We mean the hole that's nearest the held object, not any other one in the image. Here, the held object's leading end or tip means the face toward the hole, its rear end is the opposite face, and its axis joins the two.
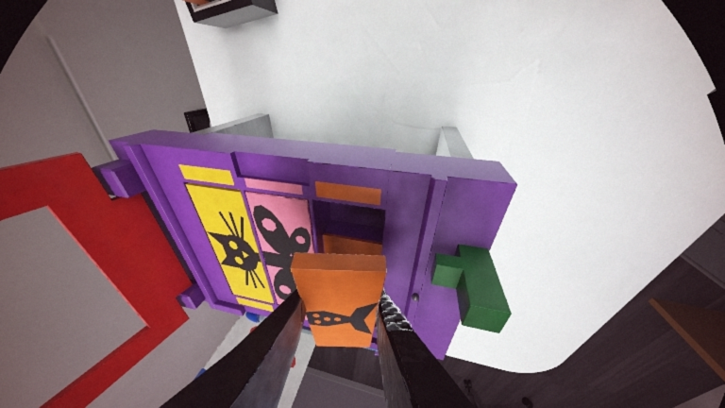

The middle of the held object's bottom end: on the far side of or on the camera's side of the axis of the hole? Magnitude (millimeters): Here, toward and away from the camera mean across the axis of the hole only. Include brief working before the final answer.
Leading end at [342, 305], hole at [348, 274]
Gap along the axis ≈ 17.1 mm
Pushed straight in, it lands at [351, 278]
Its miss has a component of 3.0 px away from the camera
Scale that way ≈ 1.14 px/mm
Offset = 3.0 / 1.14 = 2.6 mm
Answer: Far side, 2.6 mm
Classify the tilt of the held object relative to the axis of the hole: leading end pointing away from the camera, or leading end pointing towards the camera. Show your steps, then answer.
Leading end at [342, 305]
10 mm back along its center line: [341, 326]
If it were straight, that would be at [336, 323]
The difference has a component of 1.7 px away from the camera
At about 1.12 px/mm, that's 1.7 / 1.12 = 1.5 mm
Its rear end leans asin(1.5 / 10) = 9° that way, so its leading end points towards the camera
Answer: Towards
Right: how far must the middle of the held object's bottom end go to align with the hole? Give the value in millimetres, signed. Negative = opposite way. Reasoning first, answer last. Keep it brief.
Leading end at [342, 305], hole at [348, 274]
Gap along the axis ≈ 17.1 mm
Pushed straight in, it lands at [351, 278]
Its miss has a component of 3.8 px right
Scale that way ≈ 1.75 px/mm
Offset = 3.8 / 1.75 = 2.2 mm
Answer: -2.2
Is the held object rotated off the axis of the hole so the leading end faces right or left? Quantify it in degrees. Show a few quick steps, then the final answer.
Leading end at [342, 305]
10 mm back along its center line: [341, 326]
If it were straight, that would be at [336, 323]
The difference has a component of 5.3 px right
At about 2.1 px/mm, that's 5.3 / 2.1 = 2.5 mm
Its rear end leans asin(2.5 / 10) = 14° that way, so its leading end points left
Answer: Left, 14°
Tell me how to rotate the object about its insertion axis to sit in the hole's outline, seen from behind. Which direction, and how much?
Counterclockwise, 3 degrees
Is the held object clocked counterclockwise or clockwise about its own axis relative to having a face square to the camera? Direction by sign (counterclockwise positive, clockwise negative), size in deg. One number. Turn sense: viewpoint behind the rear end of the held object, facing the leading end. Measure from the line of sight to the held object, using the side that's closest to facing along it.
3
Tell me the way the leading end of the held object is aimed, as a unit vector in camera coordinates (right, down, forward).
[0.01, -0.69, 0.73]
